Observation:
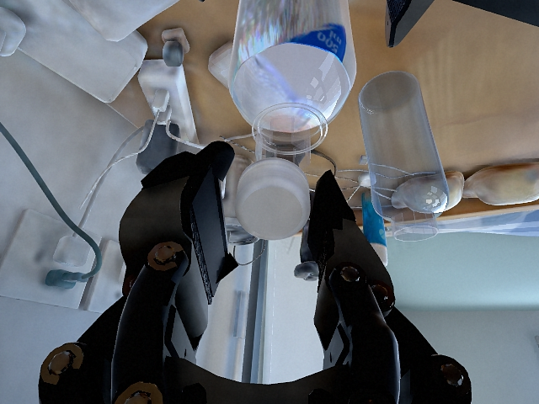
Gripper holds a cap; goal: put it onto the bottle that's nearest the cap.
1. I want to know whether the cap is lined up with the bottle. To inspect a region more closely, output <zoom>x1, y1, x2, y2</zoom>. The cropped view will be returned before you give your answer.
<zoom>220, 90, 350, 220</zoom>
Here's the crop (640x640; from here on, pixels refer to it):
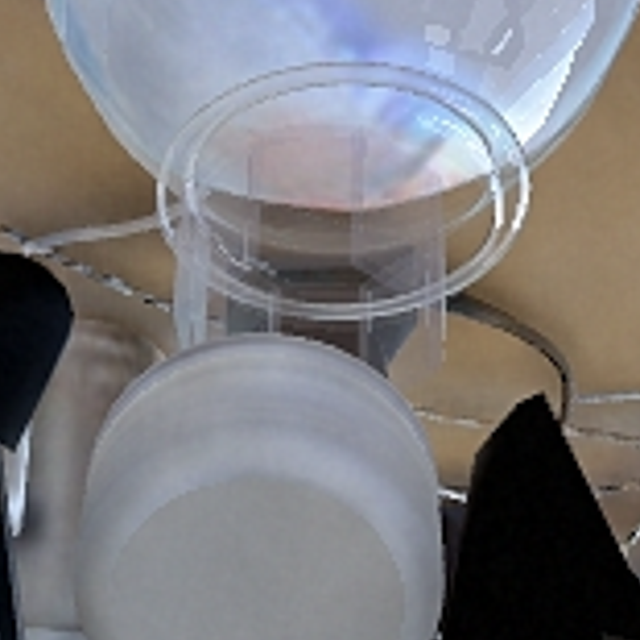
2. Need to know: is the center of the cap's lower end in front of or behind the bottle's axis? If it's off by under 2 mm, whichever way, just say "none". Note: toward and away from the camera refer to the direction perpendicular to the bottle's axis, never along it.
behind
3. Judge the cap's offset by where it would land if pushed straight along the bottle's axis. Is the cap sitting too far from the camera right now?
Yes
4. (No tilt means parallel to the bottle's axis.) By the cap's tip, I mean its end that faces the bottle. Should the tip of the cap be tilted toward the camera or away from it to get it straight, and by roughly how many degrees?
Toward the camera, 29.3°
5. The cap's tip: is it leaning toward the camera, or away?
away
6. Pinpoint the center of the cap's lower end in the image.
(262, 490)
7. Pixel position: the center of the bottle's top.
(309, 341)
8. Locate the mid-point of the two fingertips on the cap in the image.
(262, 466)
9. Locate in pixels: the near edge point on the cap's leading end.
(267, 330)
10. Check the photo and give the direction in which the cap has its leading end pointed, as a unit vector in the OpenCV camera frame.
[0.04, -0.55, 0.84]
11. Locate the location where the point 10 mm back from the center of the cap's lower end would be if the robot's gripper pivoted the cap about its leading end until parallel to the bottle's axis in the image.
(257, 595)
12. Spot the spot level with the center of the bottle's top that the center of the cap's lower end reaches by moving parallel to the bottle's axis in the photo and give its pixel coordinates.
(267, 376)
